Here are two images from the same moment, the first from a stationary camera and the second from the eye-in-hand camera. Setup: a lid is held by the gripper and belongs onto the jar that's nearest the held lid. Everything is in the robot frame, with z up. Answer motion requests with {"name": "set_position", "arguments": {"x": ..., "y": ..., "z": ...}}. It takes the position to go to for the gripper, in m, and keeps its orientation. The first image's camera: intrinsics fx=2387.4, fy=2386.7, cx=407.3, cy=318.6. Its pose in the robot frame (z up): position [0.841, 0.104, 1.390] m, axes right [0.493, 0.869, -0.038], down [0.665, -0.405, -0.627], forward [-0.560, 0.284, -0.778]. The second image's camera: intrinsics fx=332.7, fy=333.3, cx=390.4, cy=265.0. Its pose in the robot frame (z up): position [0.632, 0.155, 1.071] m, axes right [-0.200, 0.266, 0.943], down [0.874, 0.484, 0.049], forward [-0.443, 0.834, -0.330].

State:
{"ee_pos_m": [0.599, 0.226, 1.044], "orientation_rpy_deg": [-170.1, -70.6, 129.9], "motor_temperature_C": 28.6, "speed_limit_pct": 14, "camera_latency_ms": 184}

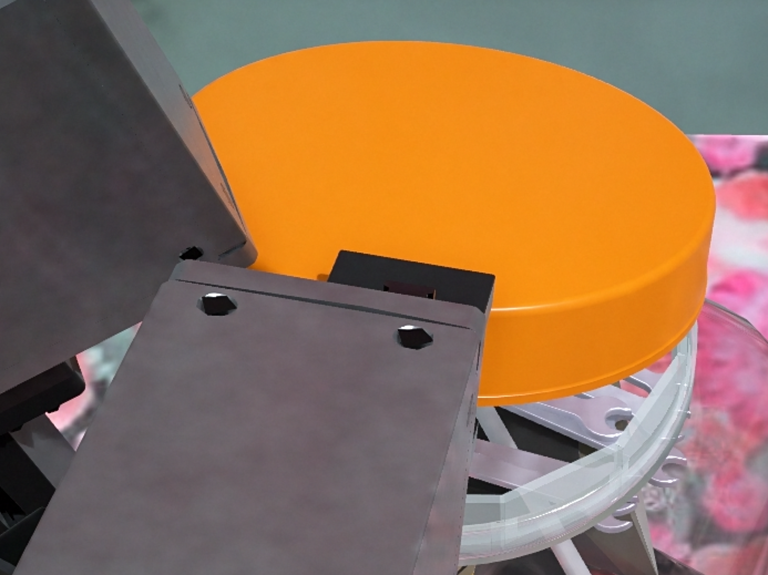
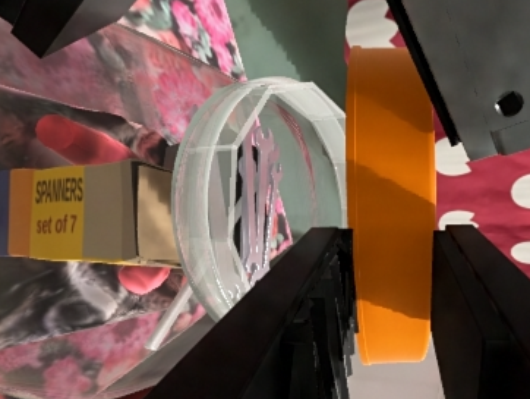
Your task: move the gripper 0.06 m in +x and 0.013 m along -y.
{"name": "set_position", "arguments": {"x": 0.659, "y": 0.213, "z": 1.044}}
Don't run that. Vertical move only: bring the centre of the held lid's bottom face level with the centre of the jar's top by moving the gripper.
{"name": "set_position", "arguments": {"x": 0.599, "y": 0.226, "z": 1.024}}
